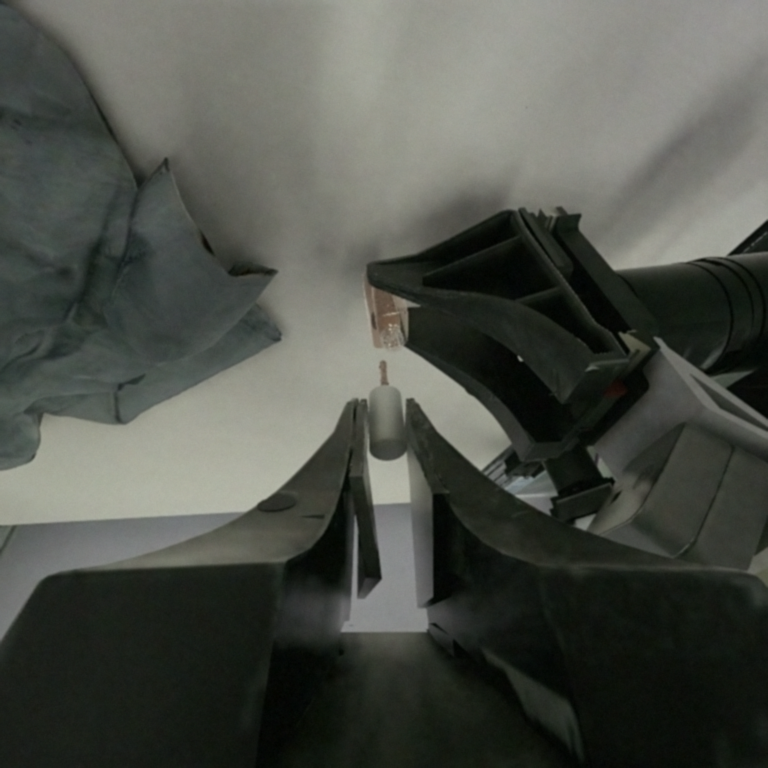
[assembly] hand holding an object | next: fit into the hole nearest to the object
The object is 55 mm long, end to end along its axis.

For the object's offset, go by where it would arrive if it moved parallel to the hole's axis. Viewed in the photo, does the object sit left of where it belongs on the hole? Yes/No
Yes
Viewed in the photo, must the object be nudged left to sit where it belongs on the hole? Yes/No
No
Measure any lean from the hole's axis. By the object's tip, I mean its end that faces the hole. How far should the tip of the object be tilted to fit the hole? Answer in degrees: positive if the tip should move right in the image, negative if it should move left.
-4°
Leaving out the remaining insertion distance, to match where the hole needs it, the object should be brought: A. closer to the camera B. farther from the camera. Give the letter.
A
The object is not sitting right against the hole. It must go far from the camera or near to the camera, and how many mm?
Near to the camera, by 3.3 mm.
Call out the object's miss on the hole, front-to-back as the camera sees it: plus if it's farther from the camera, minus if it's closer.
+3.3 mm
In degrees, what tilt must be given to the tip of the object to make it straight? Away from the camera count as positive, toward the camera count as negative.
-11°
